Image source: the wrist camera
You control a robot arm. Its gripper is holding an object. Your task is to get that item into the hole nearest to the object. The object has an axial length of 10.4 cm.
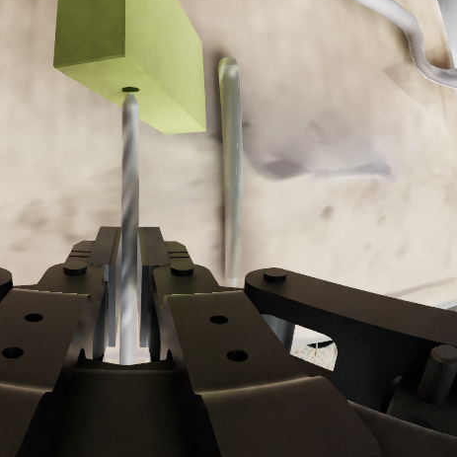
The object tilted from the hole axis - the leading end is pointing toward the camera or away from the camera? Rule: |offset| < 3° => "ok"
toward
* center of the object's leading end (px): (130, 94)
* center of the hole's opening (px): (129, 89)
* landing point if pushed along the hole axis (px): (130, 90)
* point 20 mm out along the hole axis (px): (129, 156)
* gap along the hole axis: 1.3 mm

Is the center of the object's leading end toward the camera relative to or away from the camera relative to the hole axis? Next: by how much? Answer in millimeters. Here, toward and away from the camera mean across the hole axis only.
away, 0.2 mm
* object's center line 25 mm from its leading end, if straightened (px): (129, 178)
